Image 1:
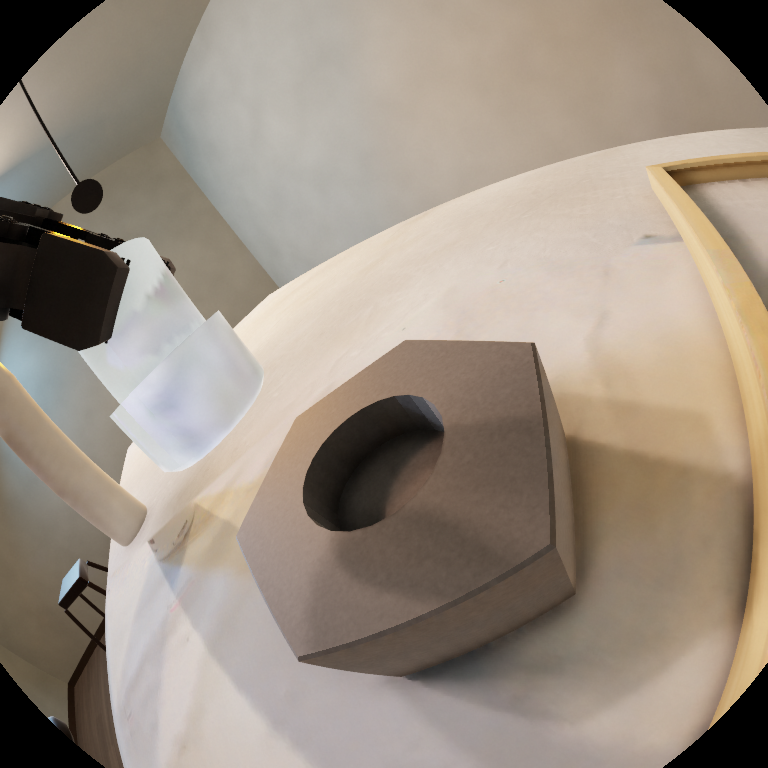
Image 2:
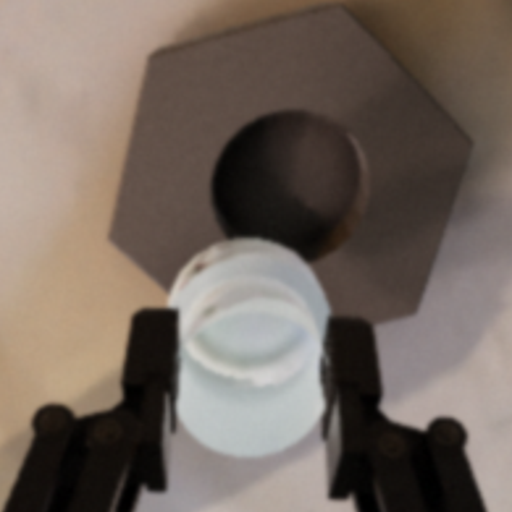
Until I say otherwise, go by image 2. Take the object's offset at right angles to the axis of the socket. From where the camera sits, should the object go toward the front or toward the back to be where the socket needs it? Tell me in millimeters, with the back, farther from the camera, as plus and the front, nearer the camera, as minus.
-21 mm
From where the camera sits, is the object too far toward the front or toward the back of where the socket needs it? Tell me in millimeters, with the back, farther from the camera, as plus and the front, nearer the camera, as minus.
+21 mm
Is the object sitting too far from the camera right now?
Yes
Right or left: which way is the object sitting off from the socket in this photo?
left
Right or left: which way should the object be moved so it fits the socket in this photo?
right
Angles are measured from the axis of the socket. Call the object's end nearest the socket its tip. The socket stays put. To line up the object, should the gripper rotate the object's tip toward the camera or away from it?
Rotate the tip 3° toward the camera.
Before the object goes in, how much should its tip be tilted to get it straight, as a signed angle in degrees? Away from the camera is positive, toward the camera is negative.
-3°
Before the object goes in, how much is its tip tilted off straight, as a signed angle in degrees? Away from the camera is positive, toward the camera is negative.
+3°
